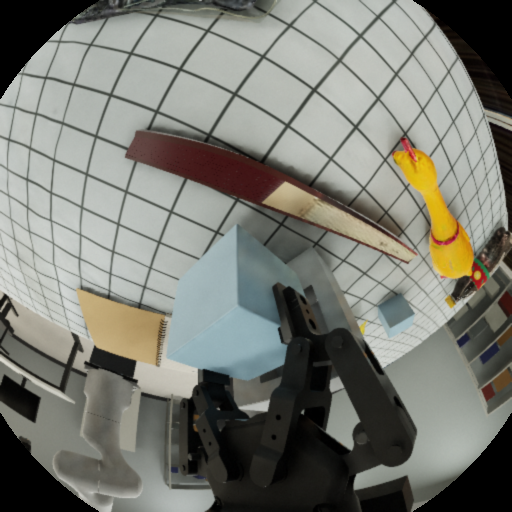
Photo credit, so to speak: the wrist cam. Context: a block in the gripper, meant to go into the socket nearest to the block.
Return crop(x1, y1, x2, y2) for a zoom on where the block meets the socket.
crop(170, 210, 430, 470)
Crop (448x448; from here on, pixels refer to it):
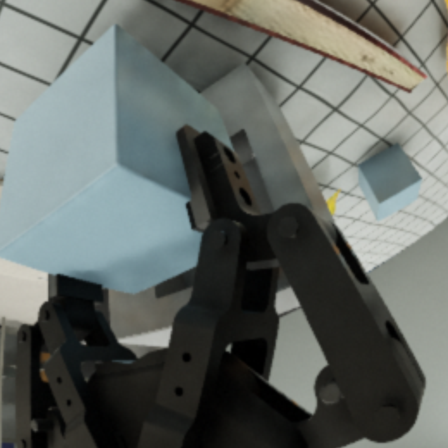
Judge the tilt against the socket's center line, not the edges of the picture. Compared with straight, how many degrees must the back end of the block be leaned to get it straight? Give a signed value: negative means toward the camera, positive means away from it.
-2.0°
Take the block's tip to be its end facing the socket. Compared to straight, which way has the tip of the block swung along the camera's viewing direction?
Toward the camera
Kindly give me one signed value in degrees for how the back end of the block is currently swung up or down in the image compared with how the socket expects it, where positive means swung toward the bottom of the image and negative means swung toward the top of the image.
+3.0°
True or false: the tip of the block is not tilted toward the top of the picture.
False
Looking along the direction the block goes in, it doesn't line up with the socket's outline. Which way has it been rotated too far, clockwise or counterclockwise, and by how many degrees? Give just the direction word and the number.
counterclockwise 1.6
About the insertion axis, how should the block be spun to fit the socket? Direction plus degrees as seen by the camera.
CW 1.6°
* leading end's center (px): [179, 202]
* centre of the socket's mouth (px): [202, 213]
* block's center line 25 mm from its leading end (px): [140, 183]
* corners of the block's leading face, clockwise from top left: [122, 179], [219, 109], [265, 232], [134, 294]
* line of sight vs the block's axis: 45.4 degrees
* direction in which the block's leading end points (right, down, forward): [0.69, 0.52, 0.50]
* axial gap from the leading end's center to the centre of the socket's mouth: 19.6 mm
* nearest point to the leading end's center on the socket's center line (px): [179, 200]
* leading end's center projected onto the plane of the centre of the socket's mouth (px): [202, 215]
